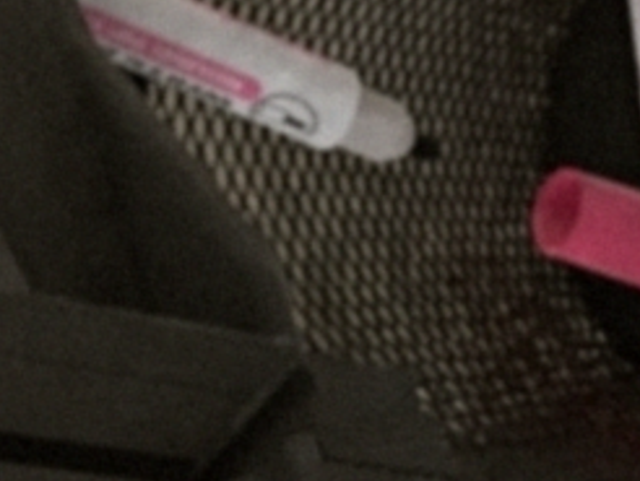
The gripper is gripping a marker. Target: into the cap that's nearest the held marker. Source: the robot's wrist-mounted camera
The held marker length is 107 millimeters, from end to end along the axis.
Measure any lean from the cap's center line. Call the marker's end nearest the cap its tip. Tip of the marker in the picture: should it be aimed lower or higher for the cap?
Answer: higher

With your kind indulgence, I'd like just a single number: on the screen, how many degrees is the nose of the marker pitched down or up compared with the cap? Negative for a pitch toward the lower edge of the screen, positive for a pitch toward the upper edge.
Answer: -4°

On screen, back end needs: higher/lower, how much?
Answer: Lower, 4°

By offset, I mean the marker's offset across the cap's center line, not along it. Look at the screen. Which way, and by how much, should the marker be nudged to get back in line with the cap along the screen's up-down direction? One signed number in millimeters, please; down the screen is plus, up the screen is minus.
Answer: +1.6 mm
